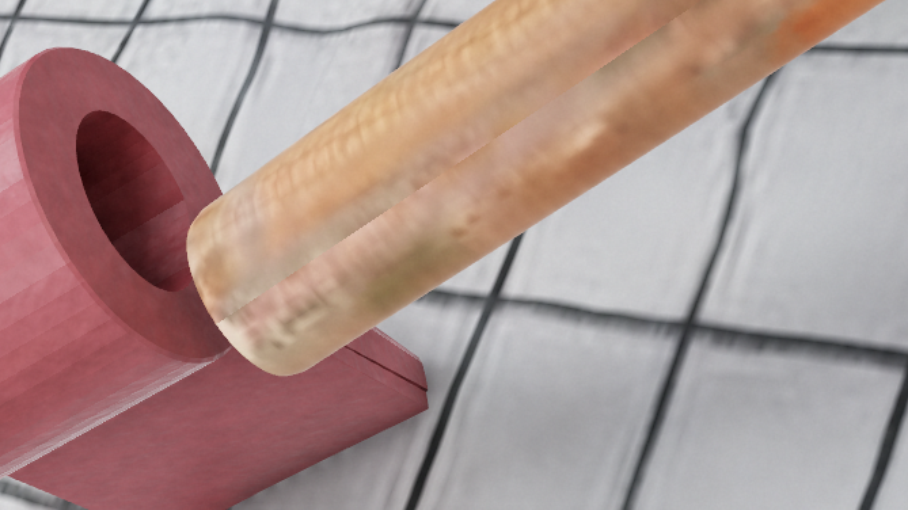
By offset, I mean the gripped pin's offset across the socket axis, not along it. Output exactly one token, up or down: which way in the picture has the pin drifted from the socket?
down
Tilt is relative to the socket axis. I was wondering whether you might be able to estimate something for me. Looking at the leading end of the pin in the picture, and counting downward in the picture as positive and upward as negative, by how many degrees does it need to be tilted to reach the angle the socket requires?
-4°
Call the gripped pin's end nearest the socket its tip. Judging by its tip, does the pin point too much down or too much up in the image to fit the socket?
down
